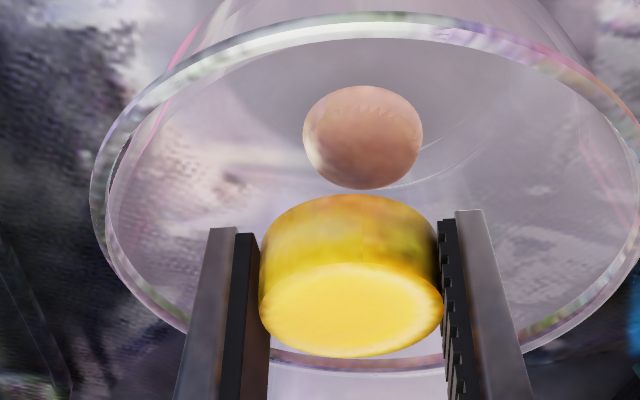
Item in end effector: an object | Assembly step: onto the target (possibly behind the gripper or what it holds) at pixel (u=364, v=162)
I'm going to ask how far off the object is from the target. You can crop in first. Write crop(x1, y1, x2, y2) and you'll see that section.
crop(210, 80, 460, 330)
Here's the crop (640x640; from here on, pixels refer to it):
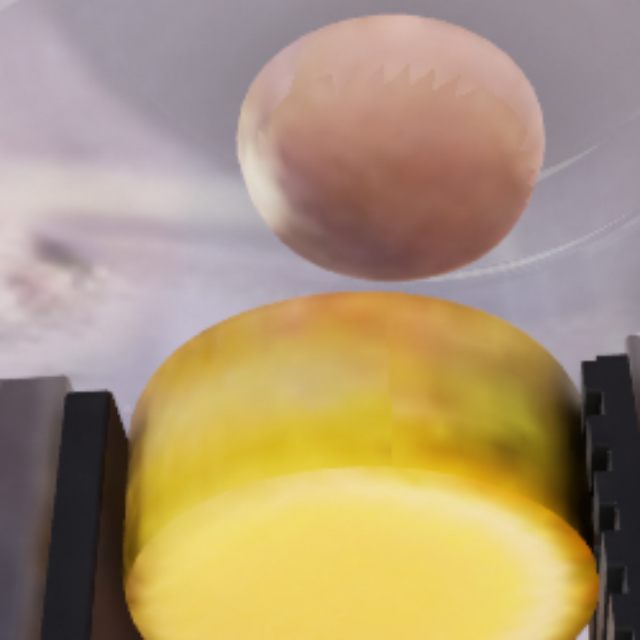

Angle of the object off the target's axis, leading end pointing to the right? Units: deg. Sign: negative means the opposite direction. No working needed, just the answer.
0

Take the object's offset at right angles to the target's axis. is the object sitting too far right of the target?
no

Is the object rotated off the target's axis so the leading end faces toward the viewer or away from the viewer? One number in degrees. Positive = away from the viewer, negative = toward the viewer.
0

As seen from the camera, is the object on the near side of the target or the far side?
far

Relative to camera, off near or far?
Far

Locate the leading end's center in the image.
(356, 430)

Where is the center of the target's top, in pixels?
(394, 212)

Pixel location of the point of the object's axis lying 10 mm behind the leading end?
(356, 550)

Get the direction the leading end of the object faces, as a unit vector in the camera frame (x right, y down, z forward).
[0.03, -0.76, 0.65]

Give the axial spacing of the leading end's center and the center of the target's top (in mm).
19.2 mm

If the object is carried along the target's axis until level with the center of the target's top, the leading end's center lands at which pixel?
(356, 231)

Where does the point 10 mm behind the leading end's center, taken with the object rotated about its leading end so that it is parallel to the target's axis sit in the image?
(356, 550)
